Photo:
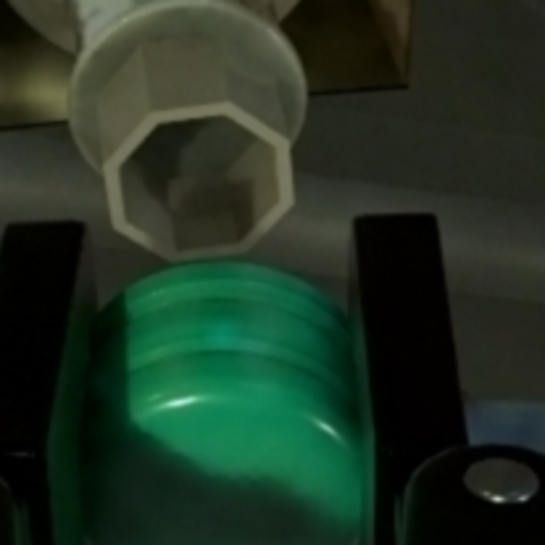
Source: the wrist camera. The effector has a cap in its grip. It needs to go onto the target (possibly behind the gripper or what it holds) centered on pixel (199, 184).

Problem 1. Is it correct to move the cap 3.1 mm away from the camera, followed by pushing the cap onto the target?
Not yet. Tilt the cap's back end 5.7° right, pivoting on its leading end. Then make that move, and push it straight on.
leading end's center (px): (221, 374)
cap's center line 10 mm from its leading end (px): (221, 452)
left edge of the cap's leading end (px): (77, 386)
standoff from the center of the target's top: 33.0 mm
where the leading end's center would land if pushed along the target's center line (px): (189, 161)
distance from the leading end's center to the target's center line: 3.2 mm
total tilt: 5.7°
